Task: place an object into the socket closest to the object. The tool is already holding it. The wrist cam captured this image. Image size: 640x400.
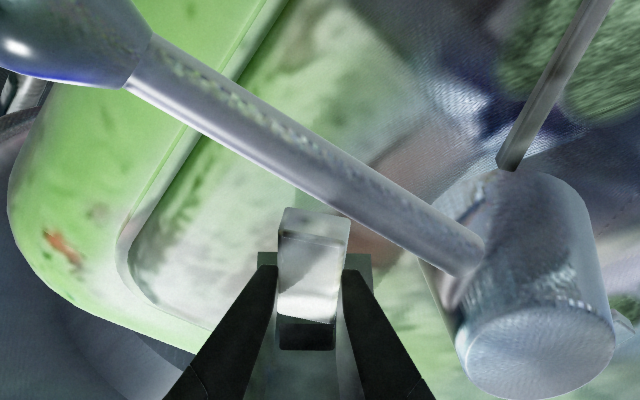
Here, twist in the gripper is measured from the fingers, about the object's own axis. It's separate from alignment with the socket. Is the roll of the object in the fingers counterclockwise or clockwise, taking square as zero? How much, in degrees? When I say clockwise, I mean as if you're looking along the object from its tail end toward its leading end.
clockwise, 10°

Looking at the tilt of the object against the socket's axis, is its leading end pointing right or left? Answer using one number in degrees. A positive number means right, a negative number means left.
0

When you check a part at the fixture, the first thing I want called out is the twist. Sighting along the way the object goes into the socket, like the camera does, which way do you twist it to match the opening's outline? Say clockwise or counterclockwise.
counterclockwise

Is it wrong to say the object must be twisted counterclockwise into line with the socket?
No

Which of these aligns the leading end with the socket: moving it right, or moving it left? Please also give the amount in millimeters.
0 mm

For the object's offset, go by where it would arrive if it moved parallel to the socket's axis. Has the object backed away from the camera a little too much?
No

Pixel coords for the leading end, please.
[307, 308]

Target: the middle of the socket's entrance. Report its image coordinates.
[306, 336]

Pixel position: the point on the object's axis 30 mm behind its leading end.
[313, 234]

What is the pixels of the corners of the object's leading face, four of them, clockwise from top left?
[282, 290], [338, 301], [333, 326], [275, 314]

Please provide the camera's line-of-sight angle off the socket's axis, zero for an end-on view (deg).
28°

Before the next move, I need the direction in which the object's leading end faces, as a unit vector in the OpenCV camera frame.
[-0.06, 0.63, 0.77]

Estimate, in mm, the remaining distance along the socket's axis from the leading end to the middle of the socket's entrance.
25 mm

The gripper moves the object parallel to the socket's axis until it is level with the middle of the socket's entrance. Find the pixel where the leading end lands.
[304, 357]

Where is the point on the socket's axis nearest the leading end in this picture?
[310, 286]

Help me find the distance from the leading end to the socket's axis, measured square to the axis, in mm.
6 mm
